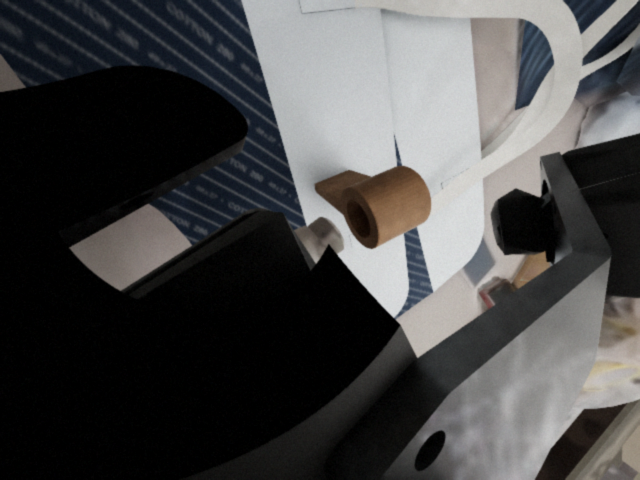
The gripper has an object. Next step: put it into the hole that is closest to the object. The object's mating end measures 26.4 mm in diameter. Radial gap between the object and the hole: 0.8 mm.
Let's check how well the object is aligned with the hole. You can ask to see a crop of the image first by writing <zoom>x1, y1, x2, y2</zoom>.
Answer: <zoom>310, 130, 450, 270</zoom>
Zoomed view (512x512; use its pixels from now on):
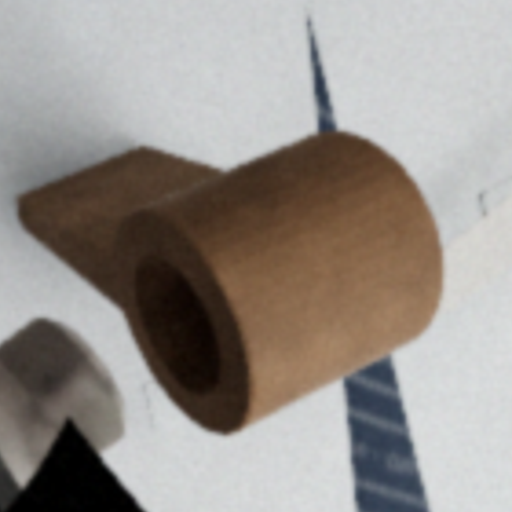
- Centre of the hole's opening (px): (174, 326)
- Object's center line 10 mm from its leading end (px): (35, 409)
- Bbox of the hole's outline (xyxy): [134, 255, 220, 394]
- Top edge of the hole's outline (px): (142, 258)
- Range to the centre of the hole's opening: 13.5 cm
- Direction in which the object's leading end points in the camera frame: [0.80, -0.57, 0.22]
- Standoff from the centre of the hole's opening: 24.1 mm
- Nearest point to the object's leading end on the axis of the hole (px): (60, 380)
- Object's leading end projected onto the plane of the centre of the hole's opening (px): (218, 310)
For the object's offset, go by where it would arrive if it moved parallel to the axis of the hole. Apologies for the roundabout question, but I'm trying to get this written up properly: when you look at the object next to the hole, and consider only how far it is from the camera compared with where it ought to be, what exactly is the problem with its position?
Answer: It's too close to the camera
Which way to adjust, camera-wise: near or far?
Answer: Far.
